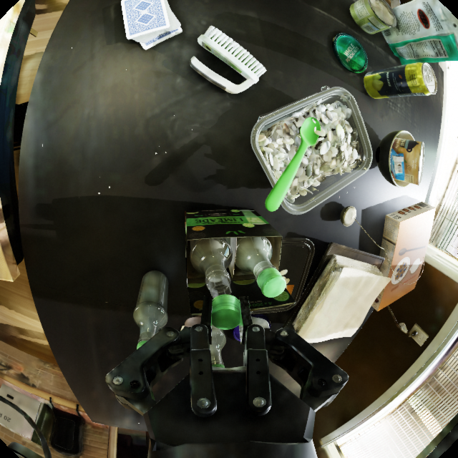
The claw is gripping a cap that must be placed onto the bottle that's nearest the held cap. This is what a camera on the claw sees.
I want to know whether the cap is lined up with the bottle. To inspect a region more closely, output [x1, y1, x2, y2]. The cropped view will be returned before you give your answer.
[160, 250, 260, 350]
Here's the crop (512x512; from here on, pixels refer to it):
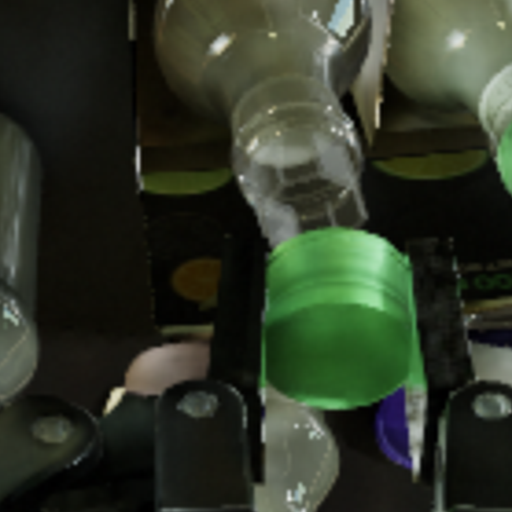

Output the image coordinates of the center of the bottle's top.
(312, 216)

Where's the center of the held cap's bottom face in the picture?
(334, 283)

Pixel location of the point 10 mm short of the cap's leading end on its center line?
(336, 325)

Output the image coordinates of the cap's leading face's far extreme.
(349, 334)

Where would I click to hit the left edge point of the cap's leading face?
(260, 295)

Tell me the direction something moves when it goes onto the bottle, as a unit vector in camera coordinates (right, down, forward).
[-0.20, -0.37, 0.91]

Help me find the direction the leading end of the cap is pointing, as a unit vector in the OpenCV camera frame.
[-0.04, -0.39, 0.92]

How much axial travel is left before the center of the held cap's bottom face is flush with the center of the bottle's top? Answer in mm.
18.8 mm

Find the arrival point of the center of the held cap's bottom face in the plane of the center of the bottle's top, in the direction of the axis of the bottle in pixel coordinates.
(314, 215)

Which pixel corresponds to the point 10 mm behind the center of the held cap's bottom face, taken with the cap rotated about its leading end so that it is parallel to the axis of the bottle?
(346, 324)

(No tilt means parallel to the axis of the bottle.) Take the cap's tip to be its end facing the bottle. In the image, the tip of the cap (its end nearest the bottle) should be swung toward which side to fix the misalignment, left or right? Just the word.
left

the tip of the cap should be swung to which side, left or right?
left
